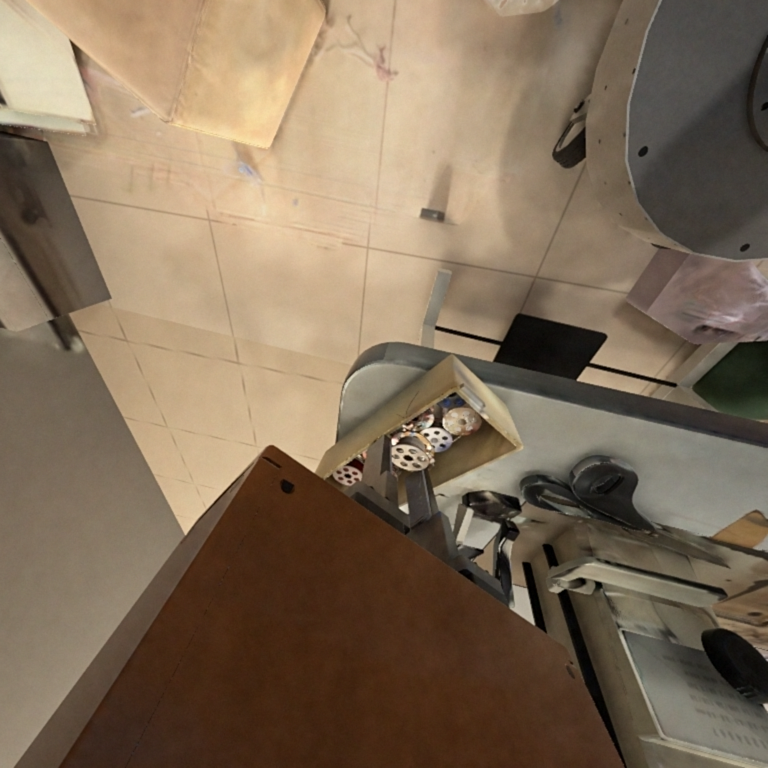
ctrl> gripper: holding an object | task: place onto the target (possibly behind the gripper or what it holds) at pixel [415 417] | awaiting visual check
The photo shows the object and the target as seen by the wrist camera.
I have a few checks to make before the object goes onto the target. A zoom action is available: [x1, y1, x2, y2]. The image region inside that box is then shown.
[360, 390, 460, 490]
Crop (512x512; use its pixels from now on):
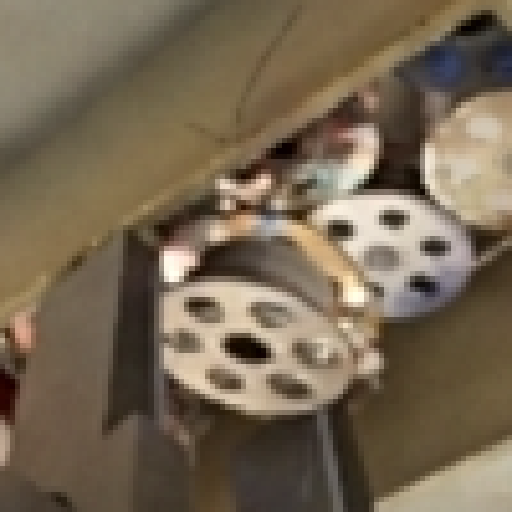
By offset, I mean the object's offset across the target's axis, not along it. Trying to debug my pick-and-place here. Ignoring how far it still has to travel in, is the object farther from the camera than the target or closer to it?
Farther
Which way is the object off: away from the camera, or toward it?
away
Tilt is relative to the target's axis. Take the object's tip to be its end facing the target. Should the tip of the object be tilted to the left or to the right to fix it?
The tip should be tilted to the left.
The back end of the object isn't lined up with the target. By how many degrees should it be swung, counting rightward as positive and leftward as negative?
+6.4°
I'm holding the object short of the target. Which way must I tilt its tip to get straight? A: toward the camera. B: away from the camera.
B
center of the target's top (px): x=282, y=140
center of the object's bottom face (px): x=263, y=276
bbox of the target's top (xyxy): [188, 66, 378, 209]
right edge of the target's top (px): x=378, y=152
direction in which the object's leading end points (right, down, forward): [0.27, -0.64, 0.72]
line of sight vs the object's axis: 53.3°
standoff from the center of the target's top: 23.4 mm
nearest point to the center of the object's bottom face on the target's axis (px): x=269, y=266
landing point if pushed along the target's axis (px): x=277, y=150
